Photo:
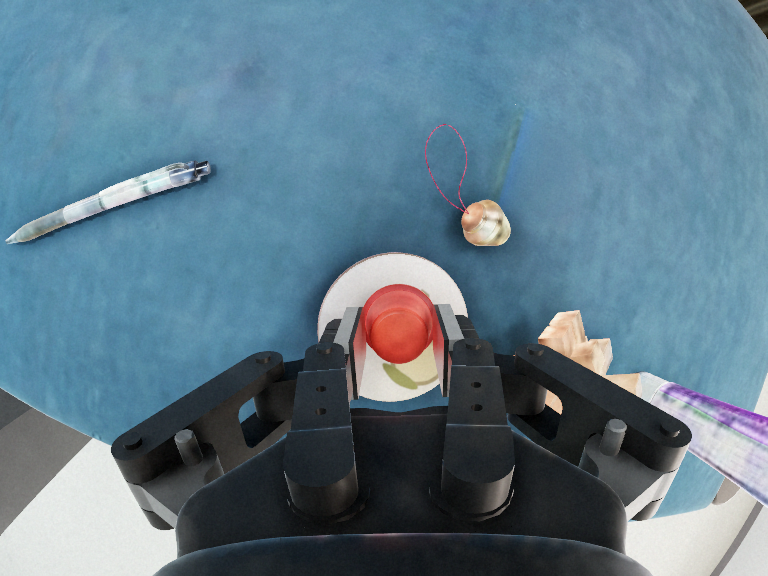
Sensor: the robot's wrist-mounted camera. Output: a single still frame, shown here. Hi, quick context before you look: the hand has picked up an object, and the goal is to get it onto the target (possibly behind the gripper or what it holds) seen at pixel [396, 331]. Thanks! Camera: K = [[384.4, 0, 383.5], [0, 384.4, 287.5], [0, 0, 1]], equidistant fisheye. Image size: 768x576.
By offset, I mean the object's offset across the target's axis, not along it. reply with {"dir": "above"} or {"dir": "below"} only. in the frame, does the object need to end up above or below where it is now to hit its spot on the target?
{"dir": "below"}
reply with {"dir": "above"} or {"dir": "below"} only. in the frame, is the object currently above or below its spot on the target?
{"dir": "above"}
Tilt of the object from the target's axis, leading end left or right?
Right
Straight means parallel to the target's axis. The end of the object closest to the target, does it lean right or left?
It leans right.
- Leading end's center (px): (398, 321)
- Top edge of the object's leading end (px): (399, 283)
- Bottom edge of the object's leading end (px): (398, 358)
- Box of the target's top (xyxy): [318, 253, 468, 401]
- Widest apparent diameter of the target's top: 153 px
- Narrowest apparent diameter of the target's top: 145 px
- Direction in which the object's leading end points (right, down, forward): [0.04, -0.14, 0.99]
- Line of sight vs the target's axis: 18°
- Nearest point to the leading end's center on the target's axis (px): (399, 334)
